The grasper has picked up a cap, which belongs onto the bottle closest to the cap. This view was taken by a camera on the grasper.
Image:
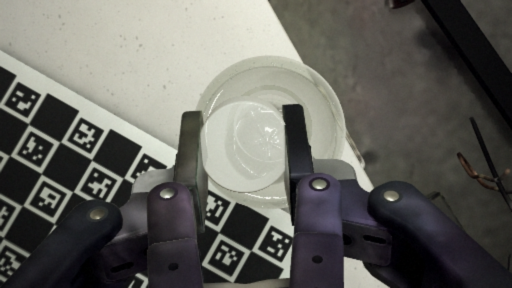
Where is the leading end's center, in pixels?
(245,138)

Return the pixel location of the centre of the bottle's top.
(269,127)

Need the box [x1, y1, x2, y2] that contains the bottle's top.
[226, 84, 312, 170]

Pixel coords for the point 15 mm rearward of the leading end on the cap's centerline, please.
(244,146)

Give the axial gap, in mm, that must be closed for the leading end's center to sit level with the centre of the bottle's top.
Hard to tell from nearly end-on: about 4 to 28 mm. A side view would settle it.

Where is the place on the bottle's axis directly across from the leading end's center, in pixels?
(269,124)

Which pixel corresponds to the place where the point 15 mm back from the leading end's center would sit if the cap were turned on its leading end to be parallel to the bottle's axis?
(243,137)

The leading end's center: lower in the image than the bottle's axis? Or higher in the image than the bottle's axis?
Lower

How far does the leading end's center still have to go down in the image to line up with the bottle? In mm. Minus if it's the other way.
-4.7

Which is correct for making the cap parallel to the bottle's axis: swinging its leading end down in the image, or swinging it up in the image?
Down

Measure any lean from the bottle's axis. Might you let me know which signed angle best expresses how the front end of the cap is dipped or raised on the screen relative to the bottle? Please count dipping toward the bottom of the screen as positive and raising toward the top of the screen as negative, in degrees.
-11°

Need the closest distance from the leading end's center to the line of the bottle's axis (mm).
9.7 mm
